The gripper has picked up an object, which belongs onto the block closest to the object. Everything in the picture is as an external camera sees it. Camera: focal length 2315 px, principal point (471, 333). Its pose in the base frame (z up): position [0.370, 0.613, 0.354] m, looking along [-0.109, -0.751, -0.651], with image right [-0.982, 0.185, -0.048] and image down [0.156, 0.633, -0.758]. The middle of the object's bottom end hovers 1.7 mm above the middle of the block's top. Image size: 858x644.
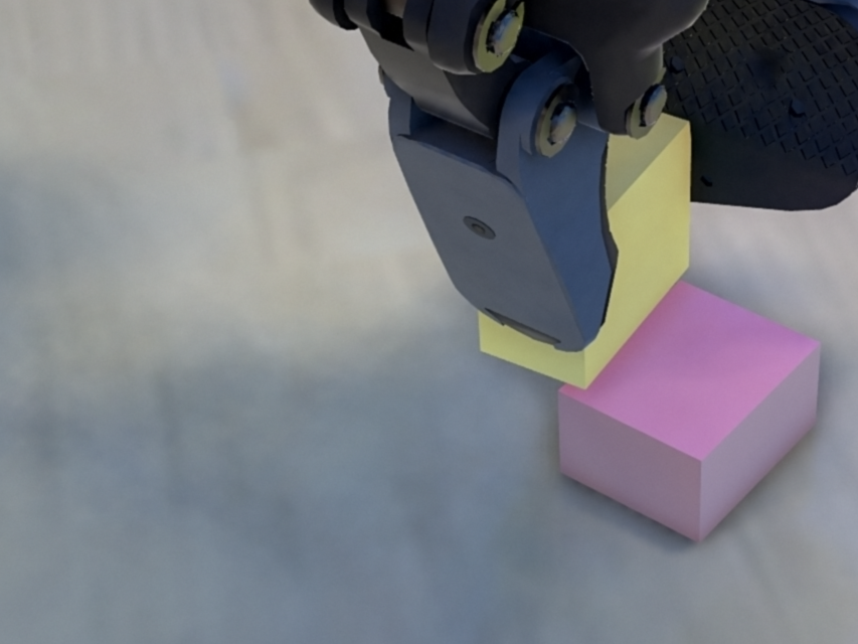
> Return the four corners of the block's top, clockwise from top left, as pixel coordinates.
(556, 390), (680, 279), (821, 342), (701, 461)

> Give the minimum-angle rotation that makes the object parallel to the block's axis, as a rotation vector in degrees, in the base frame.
[0, 0, 0]

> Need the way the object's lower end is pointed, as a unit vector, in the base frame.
[0.00, 0.00, -1.00]

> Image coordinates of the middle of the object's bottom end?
(586, 307)

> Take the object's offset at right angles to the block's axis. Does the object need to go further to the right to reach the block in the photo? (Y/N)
Y

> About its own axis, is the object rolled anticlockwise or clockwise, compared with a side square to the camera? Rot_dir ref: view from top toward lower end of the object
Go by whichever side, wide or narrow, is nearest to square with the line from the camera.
clockwise

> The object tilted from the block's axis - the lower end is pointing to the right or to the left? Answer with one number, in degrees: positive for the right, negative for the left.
0

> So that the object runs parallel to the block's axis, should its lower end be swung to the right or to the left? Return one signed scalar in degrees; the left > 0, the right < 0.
0

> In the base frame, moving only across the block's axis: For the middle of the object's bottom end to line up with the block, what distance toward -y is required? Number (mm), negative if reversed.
-13.8

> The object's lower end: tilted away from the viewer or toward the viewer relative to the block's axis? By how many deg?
0°

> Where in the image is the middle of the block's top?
(690, 366)

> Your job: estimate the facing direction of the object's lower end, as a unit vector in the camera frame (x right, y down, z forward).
[0.05, 0.76, 0.65]

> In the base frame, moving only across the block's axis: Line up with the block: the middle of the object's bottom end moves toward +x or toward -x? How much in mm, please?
11.6 mm -x

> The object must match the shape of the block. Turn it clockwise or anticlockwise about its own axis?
clockwise

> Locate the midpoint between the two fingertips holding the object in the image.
(598, 275)

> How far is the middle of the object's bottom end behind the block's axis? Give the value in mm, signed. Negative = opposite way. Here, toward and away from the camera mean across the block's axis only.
10.6

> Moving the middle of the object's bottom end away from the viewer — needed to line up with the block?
no

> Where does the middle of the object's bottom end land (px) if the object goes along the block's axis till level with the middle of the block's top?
(586, 317)
